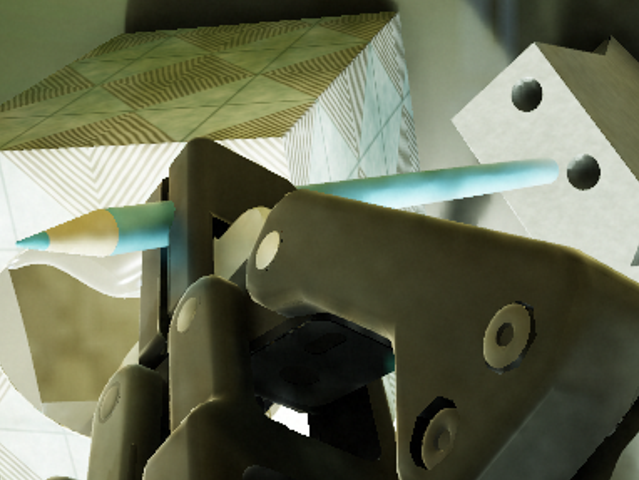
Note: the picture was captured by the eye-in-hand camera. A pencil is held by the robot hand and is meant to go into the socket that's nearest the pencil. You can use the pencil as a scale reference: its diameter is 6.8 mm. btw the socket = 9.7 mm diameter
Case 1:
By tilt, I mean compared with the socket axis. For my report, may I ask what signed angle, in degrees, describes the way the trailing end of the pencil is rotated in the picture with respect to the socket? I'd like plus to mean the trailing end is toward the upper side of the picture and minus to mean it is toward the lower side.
-4°

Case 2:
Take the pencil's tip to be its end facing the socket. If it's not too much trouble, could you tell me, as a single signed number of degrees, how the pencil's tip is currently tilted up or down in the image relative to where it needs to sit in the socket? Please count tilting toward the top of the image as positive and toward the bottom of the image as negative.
+4°

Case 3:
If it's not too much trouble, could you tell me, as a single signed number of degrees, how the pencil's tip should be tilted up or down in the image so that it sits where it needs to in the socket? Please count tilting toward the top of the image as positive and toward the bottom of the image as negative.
-4°

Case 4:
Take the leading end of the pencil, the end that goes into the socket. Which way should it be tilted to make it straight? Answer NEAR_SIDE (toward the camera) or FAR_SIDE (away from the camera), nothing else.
NEAR_SIDE

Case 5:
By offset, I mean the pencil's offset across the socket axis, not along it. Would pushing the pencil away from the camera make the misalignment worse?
Yes

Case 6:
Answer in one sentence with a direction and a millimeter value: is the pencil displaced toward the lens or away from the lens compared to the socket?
It is displaced 2.2 mm away from the lens.
